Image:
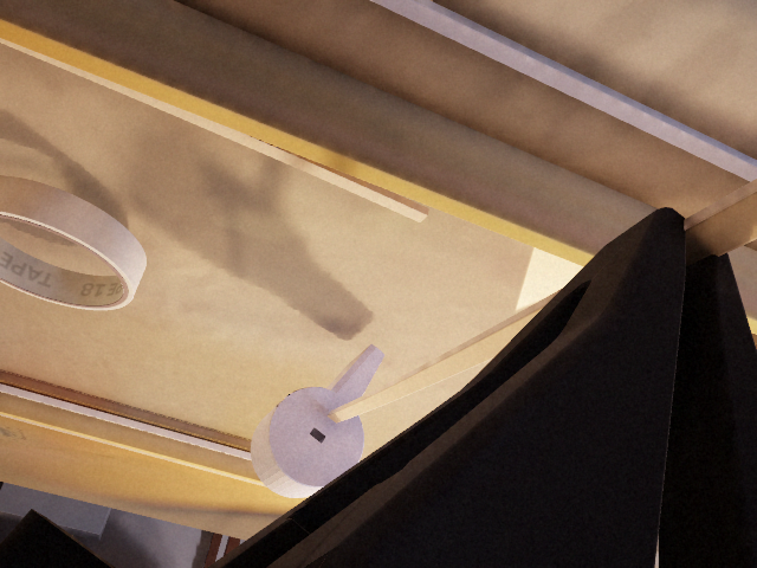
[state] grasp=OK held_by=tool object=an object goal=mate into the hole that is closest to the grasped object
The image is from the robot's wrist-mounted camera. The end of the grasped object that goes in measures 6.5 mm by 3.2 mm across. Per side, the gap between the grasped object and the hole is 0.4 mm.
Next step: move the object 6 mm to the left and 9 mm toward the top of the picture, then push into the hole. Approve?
Not yet. That move goes the wrong way. Tilt the object's tail end 7.1° to the right and 8.4° toward the top of the picture, pivoting on its leading end. Shift the object 6 mm to the left and 9 mm toward the bottom of the picture. Then push it straight in.

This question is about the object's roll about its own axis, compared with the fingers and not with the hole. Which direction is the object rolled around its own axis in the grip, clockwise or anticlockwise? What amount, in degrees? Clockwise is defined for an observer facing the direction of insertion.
Anticlockwise, 0.4°

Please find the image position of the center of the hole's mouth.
[317, 435]

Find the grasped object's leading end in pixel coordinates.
[333, 416]

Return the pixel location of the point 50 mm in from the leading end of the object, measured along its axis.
[358, 404]

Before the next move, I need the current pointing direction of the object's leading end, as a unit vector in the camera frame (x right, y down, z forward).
[-0.26, 0.28, 0.92]

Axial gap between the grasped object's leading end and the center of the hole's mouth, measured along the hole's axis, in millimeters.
3 mm

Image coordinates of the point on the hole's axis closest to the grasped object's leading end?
[319, 433]

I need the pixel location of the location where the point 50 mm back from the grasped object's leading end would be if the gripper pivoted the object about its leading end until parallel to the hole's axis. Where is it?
[373, 388]

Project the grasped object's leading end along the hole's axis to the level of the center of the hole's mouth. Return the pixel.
[331, 418]
